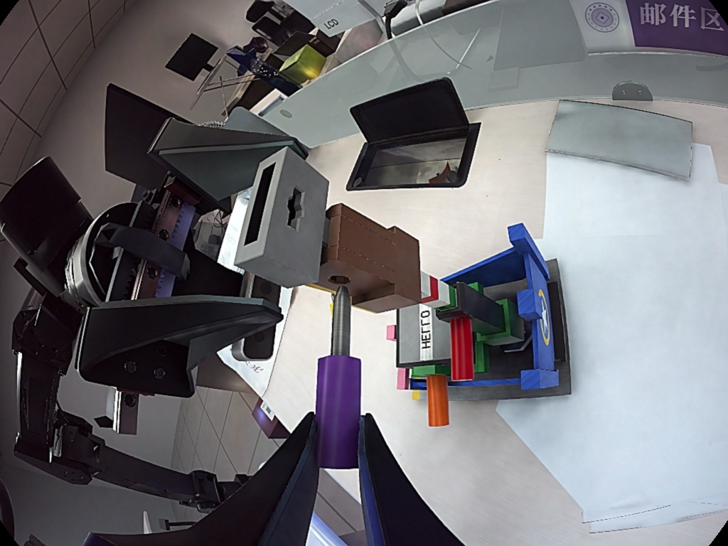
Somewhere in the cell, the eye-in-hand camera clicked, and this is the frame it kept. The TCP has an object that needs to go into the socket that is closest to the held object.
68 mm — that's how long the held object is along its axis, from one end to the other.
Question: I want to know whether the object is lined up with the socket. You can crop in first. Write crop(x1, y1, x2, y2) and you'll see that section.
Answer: crop(290, 240, 390, 340)
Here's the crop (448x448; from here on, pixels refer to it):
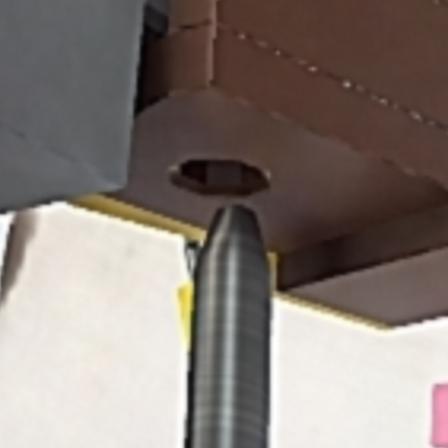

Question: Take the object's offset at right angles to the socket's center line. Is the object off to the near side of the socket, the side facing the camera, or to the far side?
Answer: far

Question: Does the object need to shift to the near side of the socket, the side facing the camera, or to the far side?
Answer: near

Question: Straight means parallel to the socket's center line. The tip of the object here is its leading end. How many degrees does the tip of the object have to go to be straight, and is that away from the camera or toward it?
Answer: 9°, toward the camera

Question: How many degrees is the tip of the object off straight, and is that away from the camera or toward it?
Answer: 9°, away from the camera

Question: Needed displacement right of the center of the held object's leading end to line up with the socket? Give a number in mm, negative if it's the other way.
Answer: -1.7

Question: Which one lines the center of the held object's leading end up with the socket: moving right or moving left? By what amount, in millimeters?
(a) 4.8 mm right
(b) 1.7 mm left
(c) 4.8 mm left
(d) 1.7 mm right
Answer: b

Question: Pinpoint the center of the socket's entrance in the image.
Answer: x=218, y=177

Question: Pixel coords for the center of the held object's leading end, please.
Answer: x=235, y=212

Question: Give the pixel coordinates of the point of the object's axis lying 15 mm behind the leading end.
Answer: x=229, y=369

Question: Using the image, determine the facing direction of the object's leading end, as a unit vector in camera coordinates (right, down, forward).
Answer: [0.00, -0.85, 0.52]

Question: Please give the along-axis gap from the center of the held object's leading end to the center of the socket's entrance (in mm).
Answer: 2.6 mm

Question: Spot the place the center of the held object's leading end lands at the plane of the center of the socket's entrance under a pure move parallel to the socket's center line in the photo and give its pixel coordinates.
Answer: x=237, y=185

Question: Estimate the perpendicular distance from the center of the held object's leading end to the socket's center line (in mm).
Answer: 2.3 mm
